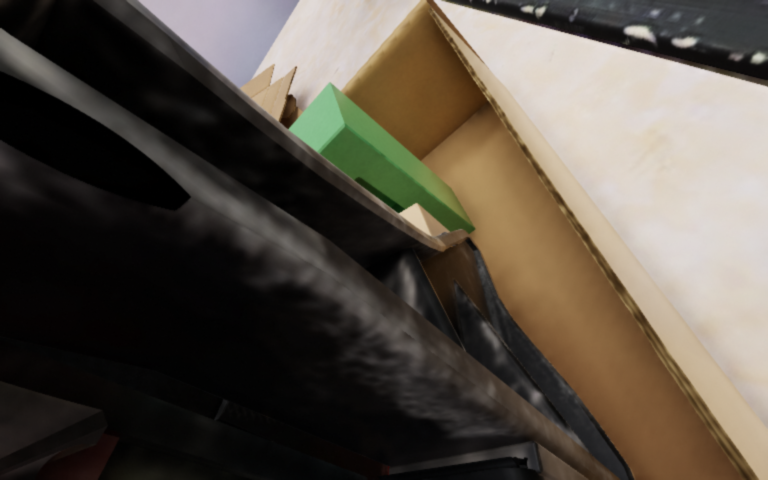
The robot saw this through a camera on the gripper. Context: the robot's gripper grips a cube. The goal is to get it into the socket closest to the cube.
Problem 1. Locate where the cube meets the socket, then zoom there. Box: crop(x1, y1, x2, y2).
crop(200, 0, 540, 340)
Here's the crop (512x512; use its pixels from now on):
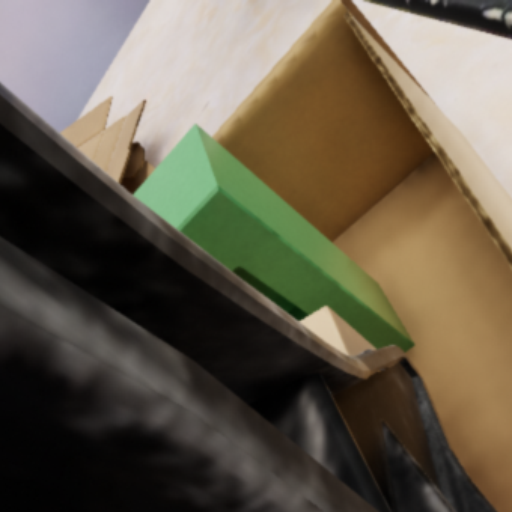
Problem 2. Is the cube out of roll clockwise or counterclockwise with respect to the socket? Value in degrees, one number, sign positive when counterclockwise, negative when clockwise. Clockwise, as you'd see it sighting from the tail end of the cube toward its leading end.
-7
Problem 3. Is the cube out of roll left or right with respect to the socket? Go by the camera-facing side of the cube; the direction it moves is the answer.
Right
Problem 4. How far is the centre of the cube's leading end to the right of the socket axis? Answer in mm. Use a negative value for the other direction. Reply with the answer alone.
13.2
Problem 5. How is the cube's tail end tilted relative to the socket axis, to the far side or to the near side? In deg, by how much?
13 degrees to the far side
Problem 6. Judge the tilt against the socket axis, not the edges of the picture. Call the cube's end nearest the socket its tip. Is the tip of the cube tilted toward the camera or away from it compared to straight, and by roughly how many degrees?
Toward the camera, 13°
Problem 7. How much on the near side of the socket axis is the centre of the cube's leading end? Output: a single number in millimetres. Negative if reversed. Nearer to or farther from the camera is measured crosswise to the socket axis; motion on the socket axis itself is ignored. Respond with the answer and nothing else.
4.4
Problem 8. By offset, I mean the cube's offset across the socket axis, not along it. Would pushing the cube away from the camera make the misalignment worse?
No
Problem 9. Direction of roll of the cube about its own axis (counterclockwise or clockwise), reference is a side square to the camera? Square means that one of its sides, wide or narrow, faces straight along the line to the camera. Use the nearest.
Counterclockwise
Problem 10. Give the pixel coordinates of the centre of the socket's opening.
(240, 344)
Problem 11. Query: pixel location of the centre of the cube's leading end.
(301, 359)
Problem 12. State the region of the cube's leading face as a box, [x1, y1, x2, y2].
[214, 303, 379, 403]
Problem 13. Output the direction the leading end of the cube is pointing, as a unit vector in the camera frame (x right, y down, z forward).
[-0.28, -0.83, 0.49]
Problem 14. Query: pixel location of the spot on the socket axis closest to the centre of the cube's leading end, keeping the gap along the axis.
(253, 388)
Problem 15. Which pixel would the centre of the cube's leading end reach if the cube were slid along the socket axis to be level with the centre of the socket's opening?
(284, 316)
